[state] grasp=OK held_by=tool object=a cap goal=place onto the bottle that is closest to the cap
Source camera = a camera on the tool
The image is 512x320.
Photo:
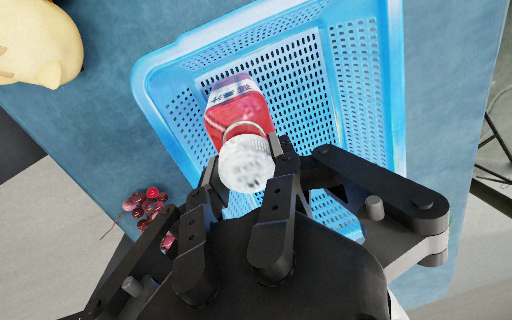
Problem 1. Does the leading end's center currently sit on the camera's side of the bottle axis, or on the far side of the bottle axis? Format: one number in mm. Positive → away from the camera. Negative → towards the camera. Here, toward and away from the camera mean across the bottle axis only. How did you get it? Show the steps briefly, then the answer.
Leading end at [247, 158], bottle at [246, 152]
Gap along the axis ≈ 4.9 mm
Pushed straight on, it lands at [246, 154]
Its miss has a component of 2.5 px away from the camera
Scale that way ≈ 1.21 px/mm
Offset = 2.5 / 1.21 = 2.1 mm
=> 2.1
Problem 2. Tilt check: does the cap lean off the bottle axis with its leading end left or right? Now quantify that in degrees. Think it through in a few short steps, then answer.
Leading end at [247, 158]
10 mm back along its center line: [248, 166]
If it were straight, that would be at [248, 165]
The difference has a component of 0.7 px left
At about 1.47 px/mm, that's 0.7 / 1.47 = 0.5 mm
Its tail end leans asin(0.5 / 10) = 3° that way, so its leading end points right
=> right, 3°
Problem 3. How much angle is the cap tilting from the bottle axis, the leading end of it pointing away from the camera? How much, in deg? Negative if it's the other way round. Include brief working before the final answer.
If it were straight, the cap would be seen about 29° from end-on
It's seen about 37° from end-on
Its tail end leans 37 - 29 = 8° away from the camera, so its leading end points towards the camera
=> -8
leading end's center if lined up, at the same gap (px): [246, 155]
